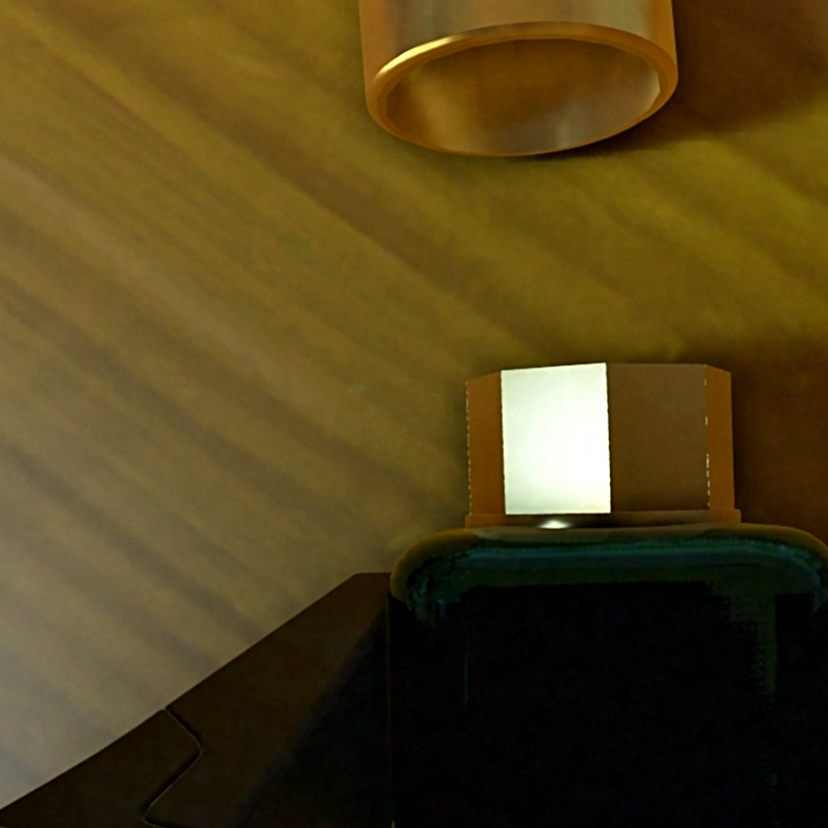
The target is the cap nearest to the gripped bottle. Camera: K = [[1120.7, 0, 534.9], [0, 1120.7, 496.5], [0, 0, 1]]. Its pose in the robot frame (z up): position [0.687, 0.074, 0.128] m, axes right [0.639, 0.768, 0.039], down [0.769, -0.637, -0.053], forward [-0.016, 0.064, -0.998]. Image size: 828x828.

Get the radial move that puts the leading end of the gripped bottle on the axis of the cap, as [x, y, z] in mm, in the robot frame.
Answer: [-2.9, -4.2, -0.1]

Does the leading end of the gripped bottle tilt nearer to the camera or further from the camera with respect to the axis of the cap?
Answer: Nearer

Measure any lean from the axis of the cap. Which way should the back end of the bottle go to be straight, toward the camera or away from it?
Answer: Toward the camera, by 3°.

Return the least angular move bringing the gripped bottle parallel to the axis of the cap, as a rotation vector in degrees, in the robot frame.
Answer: [-2, -2, 3]

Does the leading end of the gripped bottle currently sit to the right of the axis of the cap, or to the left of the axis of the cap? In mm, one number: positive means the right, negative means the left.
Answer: 5.1

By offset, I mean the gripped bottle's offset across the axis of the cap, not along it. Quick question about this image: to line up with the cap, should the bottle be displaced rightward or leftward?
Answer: It should be displaced leftward.

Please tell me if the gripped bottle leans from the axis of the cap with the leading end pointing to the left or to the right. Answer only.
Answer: Right

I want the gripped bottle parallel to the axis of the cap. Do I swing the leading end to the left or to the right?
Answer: Left

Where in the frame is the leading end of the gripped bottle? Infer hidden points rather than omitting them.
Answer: (598, 373)

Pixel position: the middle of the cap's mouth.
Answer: (522, 102)

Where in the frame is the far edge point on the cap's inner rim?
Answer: (529, 152)

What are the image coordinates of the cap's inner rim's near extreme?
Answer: (513, 39)

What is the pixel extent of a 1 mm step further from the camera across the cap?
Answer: 4.2

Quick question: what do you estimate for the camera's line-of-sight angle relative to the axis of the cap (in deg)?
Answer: 67°

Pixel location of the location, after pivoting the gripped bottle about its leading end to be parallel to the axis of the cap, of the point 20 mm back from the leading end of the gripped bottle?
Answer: (615, 579)

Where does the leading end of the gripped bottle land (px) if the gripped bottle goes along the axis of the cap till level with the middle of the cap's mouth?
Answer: (574, 98)
